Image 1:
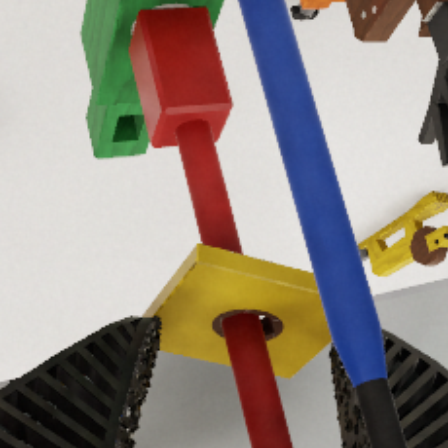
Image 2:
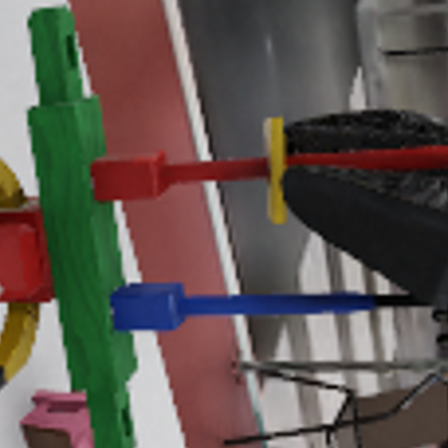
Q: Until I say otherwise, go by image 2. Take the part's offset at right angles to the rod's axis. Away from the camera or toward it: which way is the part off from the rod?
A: toward

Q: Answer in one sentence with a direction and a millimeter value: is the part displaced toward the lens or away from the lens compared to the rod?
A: It is displaced 1.6 mm toward the lens.

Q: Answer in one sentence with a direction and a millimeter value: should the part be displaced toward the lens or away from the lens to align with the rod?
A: It should be displaced 1.6 mm away from the lens.

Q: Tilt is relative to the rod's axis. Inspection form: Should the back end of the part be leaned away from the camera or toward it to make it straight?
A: The back end should be leaned 18° toward the camera.

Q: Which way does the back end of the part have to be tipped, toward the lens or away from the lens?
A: Toward the lens

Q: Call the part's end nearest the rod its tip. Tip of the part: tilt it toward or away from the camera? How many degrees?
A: Away, 18°

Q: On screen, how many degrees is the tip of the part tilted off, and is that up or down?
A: 2°, up
